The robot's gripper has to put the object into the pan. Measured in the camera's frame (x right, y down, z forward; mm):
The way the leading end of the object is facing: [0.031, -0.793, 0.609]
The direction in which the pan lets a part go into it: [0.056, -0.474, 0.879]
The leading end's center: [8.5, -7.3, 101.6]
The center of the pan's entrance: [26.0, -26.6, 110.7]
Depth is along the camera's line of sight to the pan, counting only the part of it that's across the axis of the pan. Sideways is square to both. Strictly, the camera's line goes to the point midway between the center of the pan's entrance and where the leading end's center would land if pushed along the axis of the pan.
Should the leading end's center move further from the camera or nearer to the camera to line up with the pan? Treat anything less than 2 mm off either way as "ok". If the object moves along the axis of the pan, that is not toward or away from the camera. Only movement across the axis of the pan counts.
Nearer

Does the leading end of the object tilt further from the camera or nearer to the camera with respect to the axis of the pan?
Nearer

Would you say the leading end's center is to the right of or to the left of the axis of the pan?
Left

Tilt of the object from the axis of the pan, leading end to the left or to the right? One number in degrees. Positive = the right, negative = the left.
6
